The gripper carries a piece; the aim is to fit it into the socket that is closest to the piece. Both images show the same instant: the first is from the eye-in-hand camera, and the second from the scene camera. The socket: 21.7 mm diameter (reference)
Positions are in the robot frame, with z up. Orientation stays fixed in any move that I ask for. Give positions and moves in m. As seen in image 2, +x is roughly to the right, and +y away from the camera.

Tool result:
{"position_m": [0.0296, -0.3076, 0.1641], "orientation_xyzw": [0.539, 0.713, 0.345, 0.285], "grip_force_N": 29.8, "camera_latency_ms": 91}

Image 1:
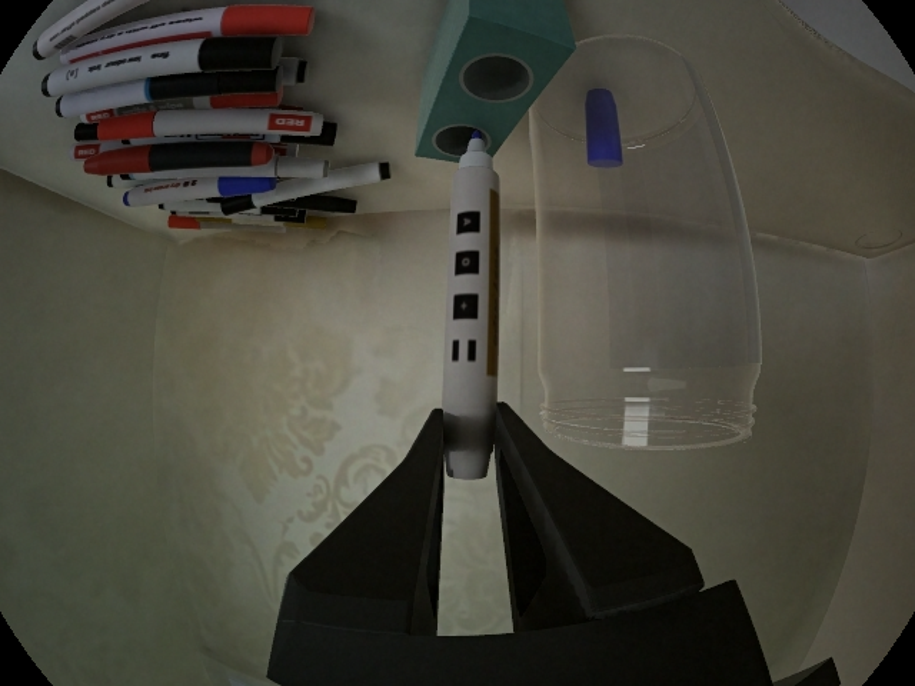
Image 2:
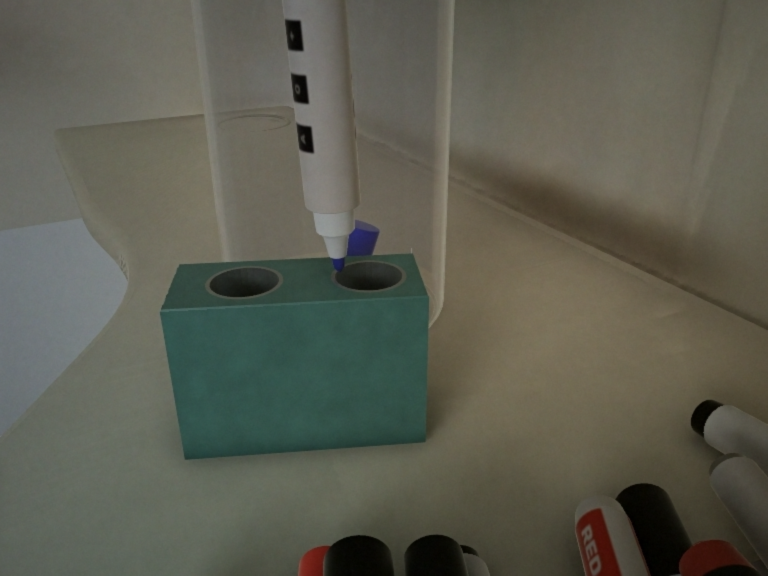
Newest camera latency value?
91 ms
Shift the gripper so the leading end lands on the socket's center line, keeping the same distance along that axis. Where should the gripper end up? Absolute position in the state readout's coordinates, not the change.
[0.0389, -0.3111, 0.1641]
